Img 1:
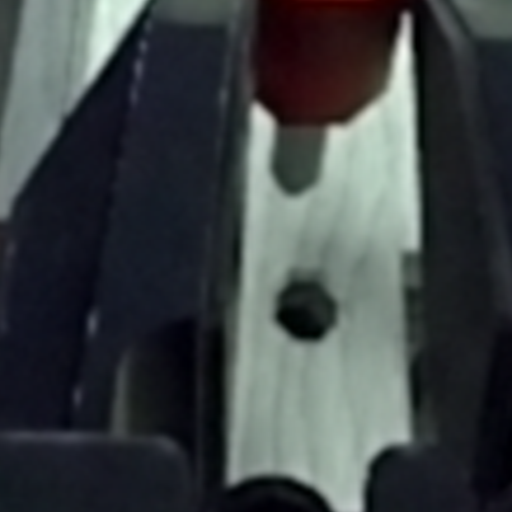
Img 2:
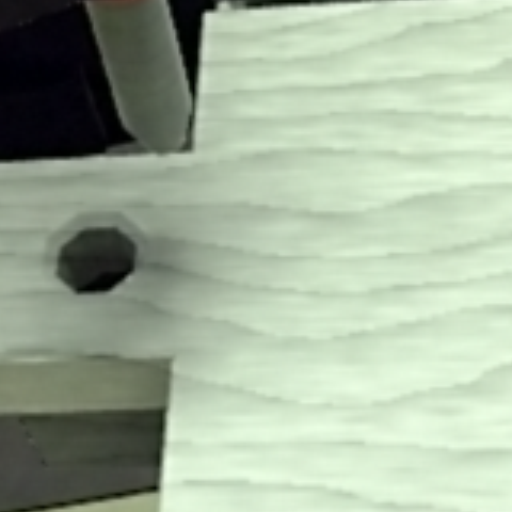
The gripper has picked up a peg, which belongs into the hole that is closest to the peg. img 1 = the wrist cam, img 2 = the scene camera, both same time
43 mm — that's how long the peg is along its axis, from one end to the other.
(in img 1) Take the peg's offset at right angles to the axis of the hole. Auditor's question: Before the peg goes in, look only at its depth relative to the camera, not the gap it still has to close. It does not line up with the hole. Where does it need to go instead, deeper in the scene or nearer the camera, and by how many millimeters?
Nearer the camera, 7.4 mm

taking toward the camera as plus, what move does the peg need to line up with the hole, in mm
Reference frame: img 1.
+7.4 mm

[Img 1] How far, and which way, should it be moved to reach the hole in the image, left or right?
5.3 mm right

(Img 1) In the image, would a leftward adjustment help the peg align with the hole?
No
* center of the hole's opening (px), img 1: (307, 306)
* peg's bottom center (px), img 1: (292, 187)
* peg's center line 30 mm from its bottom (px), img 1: (316, 19)
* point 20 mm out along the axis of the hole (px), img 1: (336, 218)
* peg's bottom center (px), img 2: (165, 143)
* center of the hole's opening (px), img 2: (93, 253)
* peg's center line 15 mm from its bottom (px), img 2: (129, 12)
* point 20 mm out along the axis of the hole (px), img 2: (33, 107)
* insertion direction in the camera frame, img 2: [0.12, 0.51, 0.85]
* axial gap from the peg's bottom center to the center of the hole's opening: 10.7 mm
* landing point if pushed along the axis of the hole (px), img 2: (190, 219)
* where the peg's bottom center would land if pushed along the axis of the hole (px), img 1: (280, 233)
